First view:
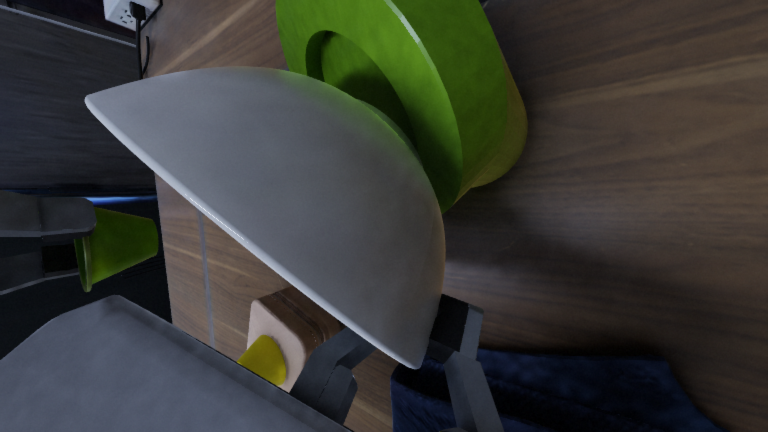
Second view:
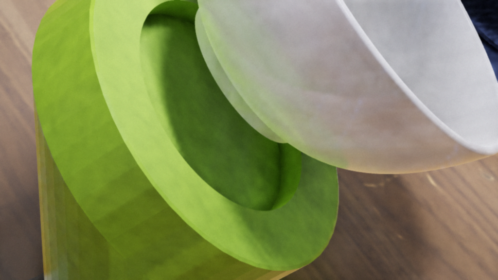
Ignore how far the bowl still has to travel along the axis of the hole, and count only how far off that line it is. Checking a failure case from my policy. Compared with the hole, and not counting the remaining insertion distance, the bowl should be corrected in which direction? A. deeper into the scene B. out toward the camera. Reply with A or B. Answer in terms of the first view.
A
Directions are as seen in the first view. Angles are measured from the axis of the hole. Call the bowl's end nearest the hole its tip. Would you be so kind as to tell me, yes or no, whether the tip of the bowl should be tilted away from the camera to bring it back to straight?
No
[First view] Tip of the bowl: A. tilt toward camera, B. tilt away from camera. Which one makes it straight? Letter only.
A
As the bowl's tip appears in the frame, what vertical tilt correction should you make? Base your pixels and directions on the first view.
Tip tilted down
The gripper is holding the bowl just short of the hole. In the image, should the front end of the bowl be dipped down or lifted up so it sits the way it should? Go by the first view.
down
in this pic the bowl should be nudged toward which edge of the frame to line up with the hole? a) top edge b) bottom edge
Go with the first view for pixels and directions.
a
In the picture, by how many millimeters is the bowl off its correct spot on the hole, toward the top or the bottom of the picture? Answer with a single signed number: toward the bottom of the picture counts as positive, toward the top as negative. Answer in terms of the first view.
+15.8 mm
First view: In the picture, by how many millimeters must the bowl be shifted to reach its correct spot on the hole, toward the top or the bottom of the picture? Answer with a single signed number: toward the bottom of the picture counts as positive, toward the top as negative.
-15.8 mm
